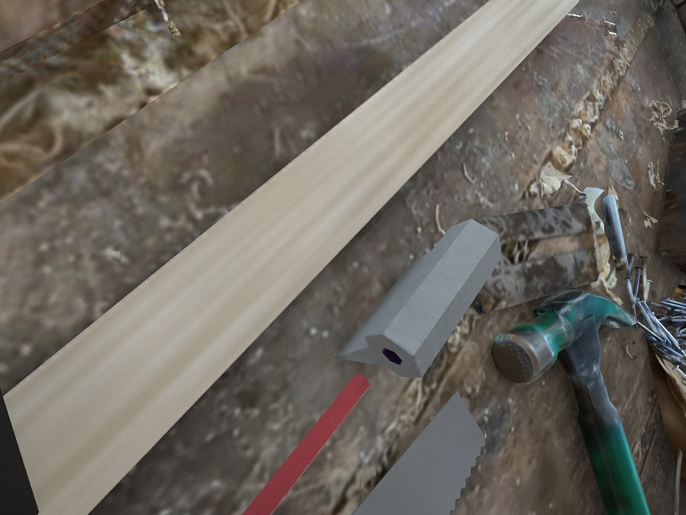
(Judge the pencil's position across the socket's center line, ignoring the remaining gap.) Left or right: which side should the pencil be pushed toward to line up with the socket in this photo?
right

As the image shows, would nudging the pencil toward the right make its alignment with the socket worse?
No

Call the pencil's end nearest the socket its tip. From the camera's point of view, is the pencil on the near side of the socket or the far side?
The far side.

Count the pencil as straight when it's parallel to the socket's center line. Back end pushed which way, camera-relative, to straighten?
Away from the camera.

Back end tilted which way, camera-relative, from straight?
Toward the camera.
